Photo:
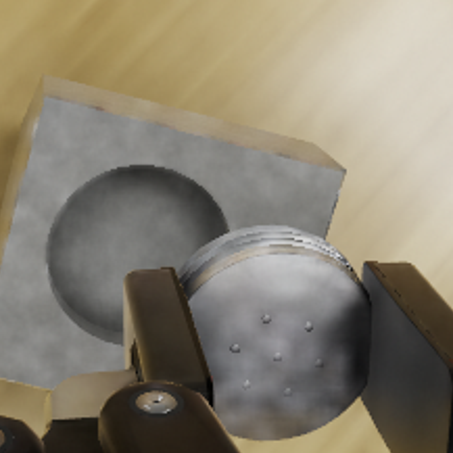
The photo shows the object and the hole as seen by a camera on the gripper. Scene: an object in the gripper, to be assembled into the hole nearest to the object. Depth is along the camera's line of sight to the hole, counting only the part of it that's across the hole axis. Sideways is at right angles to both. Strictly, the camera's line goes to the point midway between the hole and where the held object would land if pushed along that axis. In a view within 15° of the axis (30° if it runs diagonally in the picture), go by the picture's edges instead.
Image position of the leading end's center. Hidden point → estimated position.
(262, 320)
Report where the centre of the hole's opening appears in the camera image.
(139, 257)
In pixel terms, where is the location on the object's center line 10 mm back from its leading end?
(277, 354)
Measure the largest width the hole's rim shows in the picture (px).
188 px
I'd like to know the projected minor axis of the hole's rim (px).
180 px
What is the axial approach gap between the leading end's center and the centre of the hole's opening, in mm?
31.4 mm
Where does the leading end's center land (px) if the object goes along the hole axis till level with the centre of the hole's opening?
(228, 258)
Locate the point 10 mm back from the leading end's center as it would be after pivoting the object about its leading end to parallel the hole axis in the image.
(276, 345)
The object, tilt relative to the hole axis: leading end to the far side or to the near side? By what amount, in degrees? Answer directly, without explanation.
near side, 8°
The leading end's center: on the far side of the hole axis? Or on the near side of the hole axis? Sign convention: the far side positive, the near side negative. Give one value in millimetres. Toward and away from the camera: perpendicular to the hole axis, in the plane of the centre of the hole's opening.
6.4
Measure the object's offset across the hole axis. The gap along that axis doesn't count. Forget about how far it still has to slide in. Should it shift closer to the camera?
Yes
